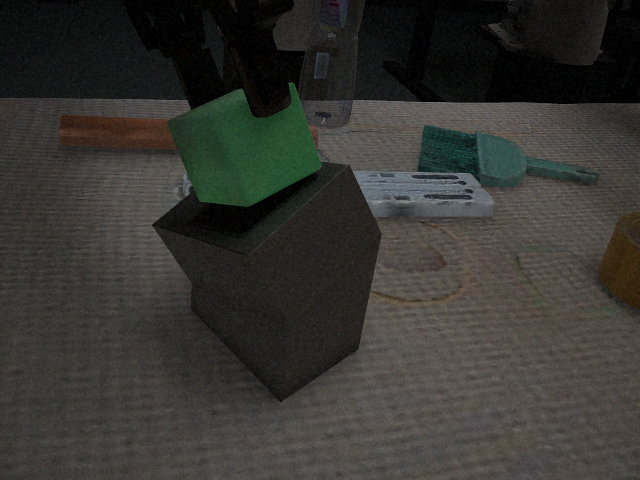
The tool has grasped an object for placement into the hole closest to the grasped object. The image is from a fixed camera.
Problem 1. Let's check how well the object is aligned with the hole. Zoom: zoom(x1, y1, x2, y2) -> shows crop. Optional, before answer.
zoom(120, 30, 410, 320)
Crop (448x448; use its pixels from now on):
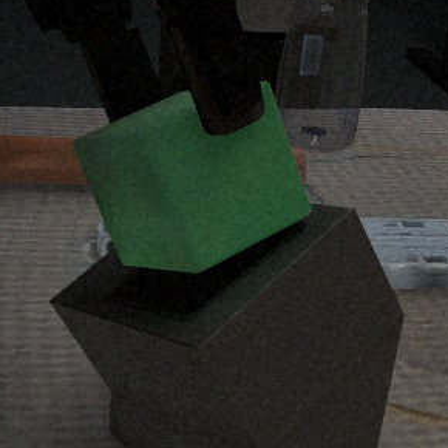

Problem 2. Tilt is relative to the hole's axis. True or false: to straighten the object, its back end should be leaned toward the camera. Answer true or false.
true

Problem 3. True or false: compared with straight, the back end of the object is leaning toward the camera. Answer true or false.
false

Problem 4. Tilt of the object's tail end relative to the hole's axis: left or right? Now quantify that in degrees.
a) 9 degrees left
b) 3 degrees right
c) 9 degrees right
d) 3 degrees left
c

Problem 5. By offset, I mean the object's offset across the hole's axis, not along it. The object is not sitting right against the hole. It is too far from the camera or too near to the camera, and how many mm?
Too near to the camera, by 4.1 mm.

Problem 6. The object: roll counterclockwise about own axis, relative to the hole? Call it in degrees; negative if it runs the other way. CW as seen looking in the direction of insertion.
1

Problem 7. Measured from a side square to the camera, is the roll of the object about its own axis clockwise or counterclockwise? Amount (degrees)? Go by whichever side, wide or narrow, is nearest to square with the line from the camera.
counterclockwise, 30 degrees
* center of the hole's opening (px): (201, 262)
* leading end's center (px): (215, 240)
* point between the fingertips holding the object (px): (185, 121)
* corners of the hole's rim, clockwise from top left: (110, 295), (207, 214), (296, 227), (193, 319)
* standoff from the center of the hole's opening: 6.9 mm
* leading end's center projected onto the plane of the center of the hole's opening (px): (224, 255)
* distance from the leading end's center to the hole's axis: 9.7 mm
